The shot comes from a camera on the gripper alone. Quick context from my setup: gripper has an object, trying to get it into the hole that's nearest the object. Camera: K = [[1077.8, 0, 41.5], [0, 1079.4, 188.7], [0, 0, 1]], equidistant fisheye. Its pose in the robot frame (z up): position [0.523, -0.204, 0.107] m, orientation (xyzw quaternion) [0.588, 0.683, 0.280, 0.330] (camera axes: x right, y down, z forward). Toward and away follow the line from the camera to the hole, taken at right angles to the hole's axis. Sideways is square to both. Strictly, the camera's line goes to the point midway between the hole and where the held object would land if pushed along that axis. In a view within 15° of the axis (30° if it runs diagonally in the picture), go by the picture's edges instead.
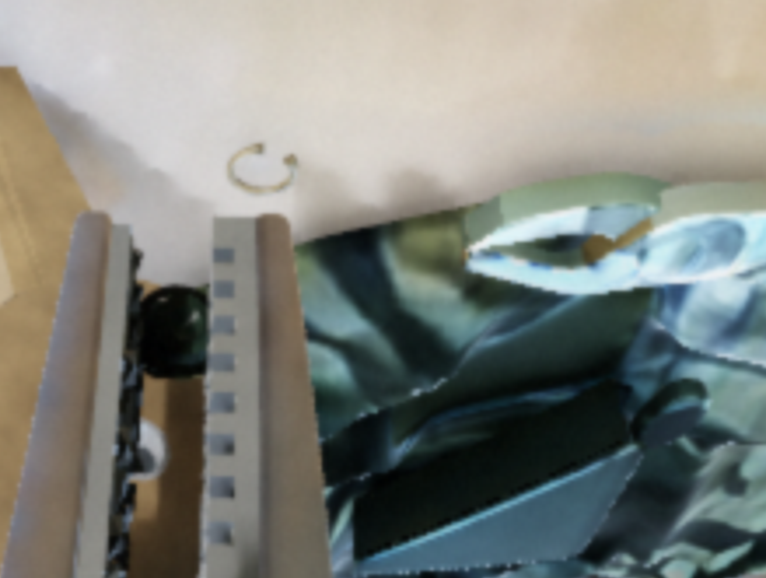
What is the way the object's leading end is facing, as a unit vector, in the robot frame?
[0.98, -0.07, -0.17]
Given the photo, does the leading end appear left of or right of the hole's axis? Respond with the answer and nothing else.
Left
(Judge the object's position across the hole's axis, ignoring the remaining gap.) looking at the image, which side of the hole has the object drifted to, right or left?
left
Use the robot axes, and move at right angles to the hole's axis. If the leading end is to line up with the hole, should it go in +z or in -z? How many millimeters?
+z, 2 mm
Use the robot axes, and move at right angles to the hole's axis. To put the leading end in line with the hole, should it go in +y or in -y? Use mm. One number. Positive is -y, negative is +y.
-4
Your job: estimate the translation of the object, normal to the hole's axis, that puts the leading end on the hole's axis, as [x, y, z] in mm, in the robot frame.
[0.8, 4.0, 2.4]
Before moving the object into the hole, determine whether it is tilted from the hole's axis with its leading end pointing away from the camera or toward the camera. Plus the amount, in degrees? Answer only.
Away, 11.8°
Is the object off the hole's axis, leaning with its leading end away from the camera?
Yes
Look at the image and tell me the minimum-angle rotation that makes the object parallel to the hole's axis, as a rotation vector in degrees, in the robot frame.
[-2, -10, -6]
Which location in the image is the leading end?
(158, 360)
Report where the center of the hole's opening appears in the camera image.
(137, 448)
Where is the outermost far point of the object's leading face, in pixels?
(171, 345)
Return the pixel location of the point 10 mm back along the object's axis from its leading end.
(182, 327)
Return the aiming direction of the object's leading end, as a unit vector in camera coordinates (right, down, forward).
[-0.14, 0.46, 0.87]
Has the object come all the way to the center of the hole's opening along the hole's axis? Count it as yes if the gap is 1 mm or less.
No
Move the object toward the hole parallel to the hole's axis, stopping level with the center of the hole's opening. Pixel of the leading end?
(107, 423)
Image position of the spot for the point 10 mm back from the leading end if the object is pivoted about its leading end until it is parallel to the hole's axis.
(194, 314)
